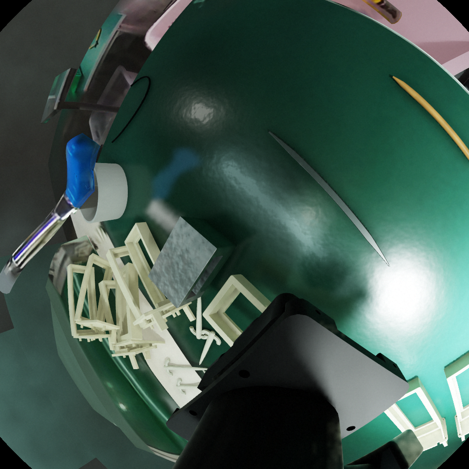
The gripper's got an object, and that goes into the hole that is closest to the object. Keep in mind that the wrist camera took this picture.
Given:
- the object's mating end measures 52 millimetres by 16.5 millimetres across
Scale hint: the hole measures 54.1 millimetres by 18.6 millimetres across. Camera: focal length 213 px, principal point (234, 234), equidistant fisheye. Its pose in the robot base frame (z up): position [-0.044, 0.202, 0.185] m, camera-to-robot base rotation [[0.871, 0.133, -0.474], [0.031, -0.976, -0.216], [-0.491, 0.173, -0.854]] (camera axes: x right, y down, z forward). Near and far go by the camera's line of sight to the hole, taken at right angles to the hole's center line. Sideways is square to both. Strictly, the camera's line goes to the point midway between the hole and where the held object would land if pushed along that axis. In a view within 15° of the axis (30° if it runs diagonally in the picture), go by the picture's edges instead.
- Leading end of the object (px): (220, 294)
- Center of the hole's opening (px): (204, 278)
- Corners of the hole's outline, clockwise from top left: (213, 257), (223, 255), (195, 295), (185, 299)
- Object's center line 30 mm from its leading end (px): (242, 317)
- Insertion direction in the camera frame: [-0.74, -0.60, 0.31]
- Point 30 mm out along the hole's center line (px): (227, 299)
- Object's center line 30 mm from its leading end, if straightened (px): (245, 316)
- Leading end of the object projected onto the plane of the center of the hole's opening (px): (203, 278)
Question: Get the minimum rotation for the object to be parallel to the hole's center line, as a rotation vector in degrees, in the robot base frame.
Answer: [5, 9, -3]
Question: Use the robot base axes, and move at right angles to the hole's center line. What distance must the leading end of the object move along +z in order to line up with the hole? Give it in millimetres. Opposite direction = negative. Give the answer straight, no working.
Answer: -0.3
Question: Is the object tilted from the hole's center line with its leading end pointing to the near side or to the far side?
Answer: Far side
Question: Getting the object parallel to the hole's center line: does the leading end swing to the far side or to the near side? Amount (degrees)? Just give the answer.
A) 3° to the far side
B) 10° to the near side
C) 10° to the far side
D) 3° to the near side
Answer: B
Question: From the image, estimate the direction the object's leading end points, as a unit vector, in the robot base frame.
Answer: [-0.88, 0.44, -0.18]
